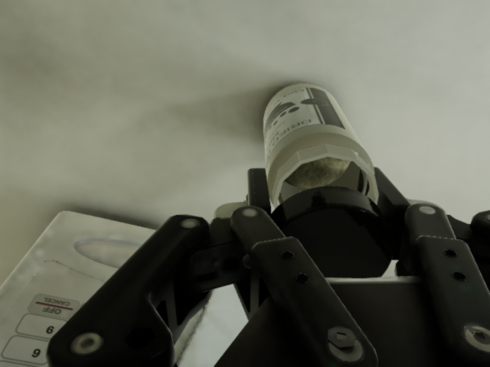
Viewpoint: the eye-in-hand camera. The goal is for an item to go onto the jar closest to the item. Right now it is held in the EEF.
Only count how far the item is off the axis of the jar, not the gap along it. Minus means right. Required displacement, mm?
-4.4 mm

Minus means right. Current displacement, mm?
4.4 mm

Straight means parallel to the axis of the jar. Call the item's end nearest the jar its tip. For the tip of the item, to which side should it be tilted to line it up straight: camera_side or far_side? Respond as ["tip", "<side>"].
["tip", "far_side"]

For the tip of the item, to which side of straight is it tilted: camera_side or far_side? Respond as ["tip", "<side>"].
["tip", "camera_side"]

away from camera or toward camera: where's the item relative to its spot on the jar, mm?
away from camera, 10.4 mm
